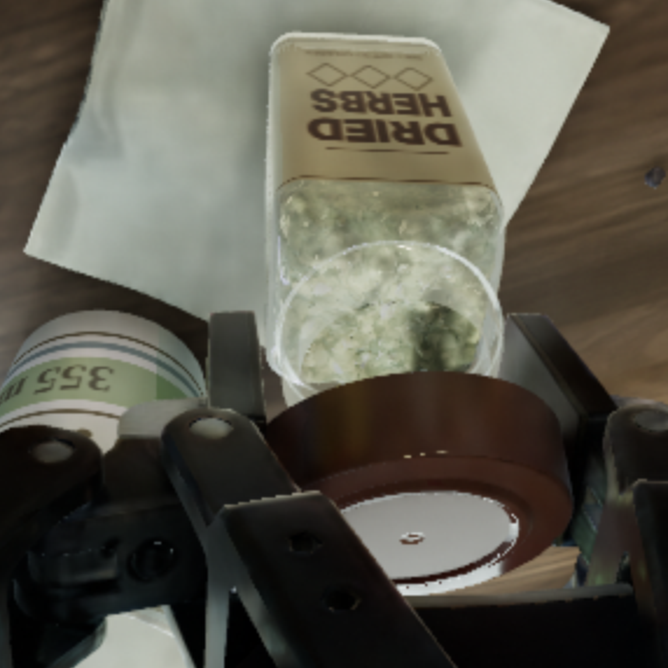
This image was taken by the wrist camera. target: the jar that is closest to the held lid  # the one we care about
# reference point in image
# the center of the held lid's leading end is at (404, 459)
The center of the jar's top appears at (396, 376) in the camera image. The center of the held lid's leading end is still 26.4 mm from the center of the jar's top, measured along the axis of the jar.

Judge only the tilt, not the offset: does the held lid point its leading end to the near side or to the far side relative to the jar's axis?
Near side
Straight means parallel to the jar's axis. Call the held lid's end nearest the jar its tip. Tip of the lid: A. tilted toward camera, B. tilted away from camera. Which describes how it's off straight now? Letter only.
A
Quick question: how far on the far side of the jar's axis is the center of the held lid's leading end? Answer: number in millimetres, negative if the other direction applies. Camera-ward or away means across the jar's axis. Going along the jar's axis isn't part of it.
-7
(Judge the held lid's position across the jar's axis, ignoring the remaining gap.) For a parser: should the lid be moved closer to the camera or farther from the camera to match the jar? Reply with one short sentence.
It should be moved farther from the camera.
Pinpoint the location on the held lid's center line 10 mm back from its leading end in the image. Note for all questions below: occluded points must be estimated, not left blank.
(411, 522)
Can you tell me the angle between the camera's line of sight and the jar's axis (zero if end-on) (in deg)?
40°
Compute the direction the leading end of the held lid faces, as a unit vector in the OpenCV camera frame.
[0.02, -0.72, 0.69]
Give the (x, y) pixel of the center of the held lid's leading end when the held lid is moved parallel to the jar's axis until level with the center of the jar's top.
(388, 344)
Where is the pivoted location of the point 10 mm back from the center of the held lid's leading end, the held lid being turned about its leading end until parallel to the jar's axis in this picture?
(411, 511)
